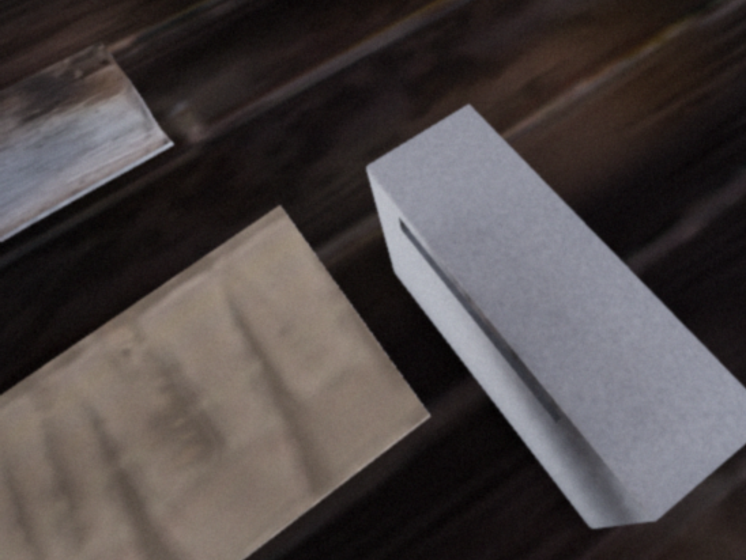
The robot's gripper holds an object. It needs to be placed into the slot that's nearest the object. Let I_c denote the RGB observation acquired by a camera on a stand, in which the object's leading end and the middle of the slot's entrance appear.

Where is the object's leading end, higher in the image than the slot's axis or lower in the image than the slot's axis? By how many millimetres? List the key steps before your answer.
Leading end at (349,301), slot at (472,313)
Gap along the axis ≈ 26.2 mm
Pushed straight in, it lands at (442,240)
Its miss has a component of 77.1 px toward the top of the picture
Scale that way ≈ 3.97 px/mm
Offset = 77.1 / 3.97 = 19.4 mm
Final answer: Higher, 19.4 mm

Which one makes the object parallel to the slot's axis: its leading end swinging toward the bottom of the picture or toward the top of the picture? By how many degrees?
Down, 2°

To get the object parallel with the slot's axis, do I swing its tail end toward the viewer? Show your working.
If it were straight, the object would be seen about 87° from end-on
It's seen about 91° from end-on
Its tail end leans 91 - 87 = 4° away from the viewer, so its leading end points toward the viewer
Final answer: Yes

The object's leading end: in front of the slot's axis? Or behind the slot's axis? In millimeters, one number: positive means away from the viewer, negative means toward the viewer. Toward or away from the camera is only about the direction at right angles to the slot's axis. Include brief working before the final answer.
Leading end at (349,301), slot at (472,313)
Gap along the axis ≈ 26.2 mm
Pushed straight in, it lands at (442,240)
Its miss has a component of 16.0 px toward the viewer
Scale that way ≈ 0.92 px/mm
Offset = 16.0 / 0.92 = 17.4 mm
Final answer: -17.4

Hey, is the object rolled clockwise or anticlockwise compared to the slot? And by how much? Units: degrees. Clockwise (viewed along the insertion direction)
Anticlockwise, 1°
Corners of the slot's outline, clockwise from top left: (398,216), (560,417), (556,423), (401,229)
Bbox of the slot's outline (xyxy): [398, 216, 560, 423]
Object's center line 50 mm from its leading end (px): (160,437)
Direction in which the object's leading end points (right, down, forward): [0.80, -0.58, 0.13]
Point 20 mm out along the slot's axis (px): (410,356)
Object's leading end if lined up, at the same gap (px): (390,370)
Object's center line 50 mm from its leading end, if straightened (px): (149,433)
